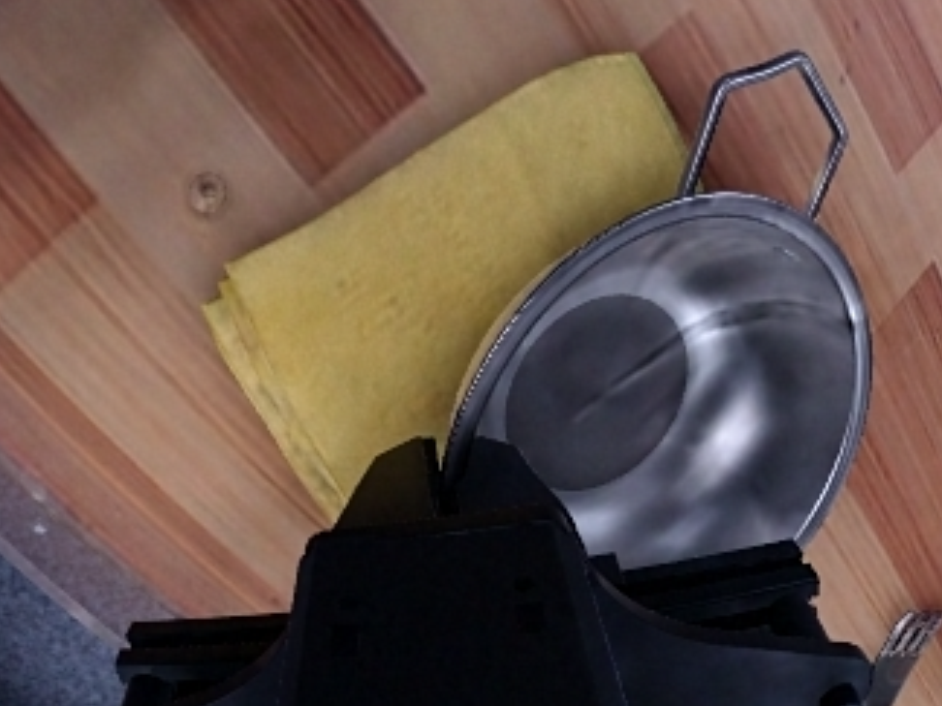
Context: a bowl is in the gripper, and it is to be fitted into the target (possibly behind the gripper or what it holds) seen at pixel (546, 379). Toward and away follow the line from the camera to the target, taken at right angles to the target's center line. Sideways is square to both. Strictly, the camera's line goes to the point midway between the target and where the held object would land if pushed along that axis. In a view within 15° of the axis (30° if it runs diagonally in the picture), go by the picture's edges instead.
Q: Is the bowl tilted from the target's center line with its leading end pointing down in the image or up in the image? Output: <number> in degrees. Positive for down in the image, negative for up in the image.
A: -4

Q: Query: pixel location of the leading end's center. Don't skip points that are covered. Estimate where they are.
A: (598,395)

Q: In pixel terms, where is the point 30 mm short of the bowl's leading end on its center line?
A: (684,459)

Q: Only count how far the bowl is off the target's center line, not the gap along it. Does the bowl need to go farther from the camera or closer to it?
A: Closer to the camera, by 9.5 mm.

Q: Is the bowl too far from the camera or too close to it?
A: Too far from the camera, by 9.5 mm.

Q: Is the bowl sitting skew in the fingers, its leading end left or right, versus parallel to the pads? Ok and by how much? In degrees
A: left, 21°

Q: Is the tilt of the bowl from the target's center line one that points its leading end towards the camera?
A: yes

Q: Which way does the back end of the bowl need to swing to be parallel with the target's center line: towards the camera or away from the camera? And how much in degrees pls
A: towards, 6°

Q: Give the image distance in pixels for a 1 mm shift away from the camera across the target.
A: 4.1

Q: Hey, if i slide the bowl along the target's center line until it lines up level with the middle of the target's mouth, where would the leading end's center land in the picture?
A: (586,387)
